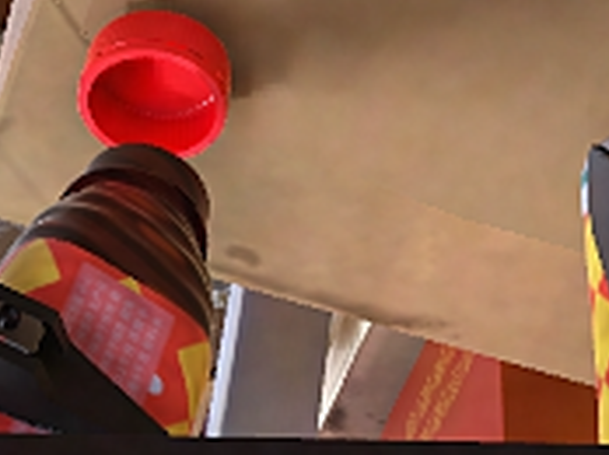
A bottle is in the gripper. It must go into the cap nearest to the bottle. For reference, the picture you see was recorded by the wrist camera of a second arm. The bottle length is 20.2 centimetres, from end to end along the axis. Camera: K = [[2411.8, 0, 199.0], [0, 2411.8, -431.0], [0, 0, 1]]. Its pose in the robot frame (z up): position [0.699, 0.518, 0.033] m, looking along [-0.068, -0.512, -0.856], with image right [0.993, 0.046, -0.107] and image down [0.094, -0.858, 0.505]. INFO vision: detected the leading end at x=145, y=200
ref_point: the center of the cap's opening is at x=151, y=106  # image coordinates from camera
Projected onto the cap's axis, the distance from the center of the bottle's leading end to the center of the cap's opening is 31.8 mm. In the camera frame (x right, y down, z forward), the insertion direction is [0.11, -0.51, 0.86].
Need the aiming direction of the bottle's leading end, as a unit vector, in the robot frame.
[0.12, -0.17, -0.98]
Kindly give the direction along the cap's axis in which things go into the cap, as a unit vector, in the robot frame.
[0.00, 0.00, -1.00]
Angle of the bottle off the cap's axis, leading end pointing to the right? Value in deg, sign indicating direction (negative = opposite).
8
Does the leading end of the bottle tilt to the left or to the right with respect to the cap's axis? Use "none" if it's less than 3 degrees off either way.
Right
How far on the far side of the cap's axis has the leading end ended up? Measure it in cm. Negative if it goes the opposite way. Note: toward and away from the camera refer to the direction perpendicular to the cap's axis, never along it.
0.15
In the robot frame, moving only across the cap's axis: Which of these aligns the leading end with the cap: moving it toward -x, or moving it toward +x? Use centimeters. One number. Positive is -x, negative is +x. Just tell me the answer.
0.23
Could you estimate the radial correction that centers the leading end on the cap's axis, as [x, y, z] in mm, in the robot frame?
[-2.3, 1.8, 0.0]
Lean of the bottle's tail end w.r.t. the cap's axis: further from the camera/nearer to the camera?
Nearer
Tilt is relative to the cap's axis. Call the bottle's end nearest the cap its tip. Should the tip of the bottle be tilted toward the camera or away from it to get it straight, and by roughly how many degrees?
Toward the camera, 9°
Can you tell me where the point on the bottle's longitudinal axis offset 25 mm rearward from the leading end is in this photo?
x=120, y=259
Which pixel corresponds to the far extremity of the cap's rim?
x=143, y=153
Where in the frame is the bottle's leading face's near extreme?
x=156, y=145
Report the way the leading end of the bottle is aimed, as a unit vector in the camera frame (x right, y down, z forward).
[0.22, -0.34, 0.92]
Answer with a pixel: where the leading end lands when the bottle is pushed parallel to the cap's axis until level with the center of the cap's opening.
x=160, y=112
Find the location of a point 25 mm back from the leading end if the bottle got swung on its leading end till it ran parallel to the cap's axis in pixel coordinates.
x=132, y=274
